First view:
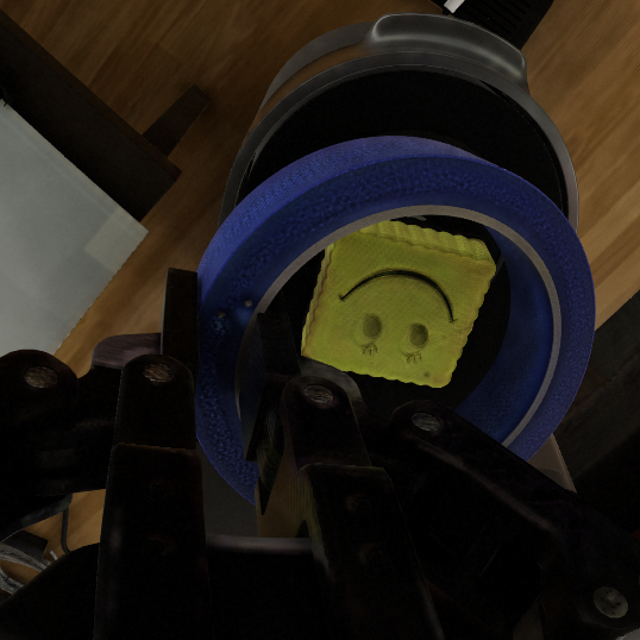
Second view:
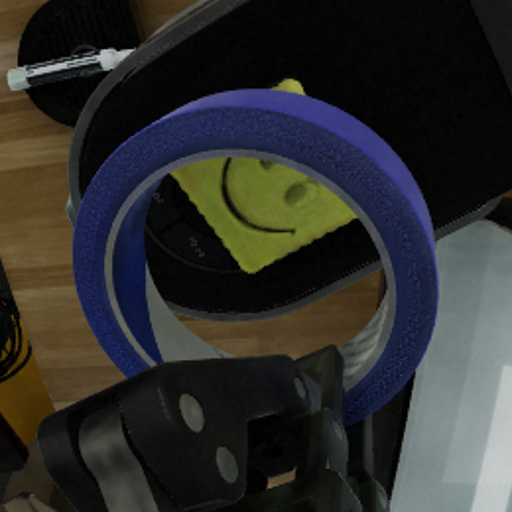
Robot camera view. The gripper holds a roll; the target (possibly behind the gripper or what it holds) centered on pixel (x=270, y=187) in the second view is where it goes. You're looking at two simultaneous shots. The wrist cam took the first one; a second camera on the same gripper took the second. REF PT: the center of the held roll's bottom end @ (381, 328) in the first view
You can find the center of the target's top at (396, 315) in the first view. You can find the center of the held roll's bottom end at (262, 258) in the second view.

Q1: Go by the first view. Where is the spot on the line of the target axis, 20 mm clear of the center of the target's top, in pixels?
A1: (403, 352)

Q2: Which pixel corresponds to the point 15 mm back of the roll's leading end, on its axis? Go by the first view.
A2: (398, 355)

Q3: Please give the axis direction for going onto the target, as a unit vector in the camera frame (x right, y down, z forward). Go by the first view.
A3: [0.04, -0.36, 0.93]

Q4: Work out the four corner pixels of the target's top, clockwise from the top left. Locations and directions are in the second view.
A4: (162, 164), (297, 83), (373, 212), (247, 278)

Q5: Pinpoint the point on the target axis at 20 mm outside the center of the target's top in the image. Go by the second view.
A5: (271, 213)

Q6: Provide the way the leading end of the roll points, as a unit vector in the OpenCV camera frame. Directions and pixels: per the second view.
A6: [0.20, -0.50, 0.84]

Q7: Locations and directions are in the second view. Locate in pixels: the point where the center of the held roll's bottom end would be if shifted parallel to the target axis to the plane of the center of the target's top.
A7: (262, 222)

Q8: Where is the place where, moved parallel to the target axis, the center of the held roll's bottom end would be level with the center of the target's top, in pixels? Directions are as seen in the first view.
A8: (375, 284)

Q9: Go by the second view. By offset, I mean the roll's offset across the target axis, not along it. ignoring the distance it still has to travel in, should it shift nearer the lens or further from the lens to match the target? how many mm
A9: nearer the lens, 12.7 mm

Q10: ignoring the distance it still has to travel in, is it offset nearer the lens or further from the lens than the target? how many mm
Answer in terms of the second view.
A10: further from the lens, 12.7 mm

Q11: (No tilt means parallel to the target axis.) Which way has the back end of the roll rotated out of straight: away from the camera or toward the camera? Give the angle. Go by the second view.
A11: Toward the camera, 4.4°

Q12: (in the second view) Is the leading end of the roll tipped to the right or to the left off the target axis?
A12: Right

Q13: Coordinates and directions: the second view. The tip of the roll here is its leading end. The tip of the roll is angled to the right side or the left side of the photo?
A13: It is angled to the right side.
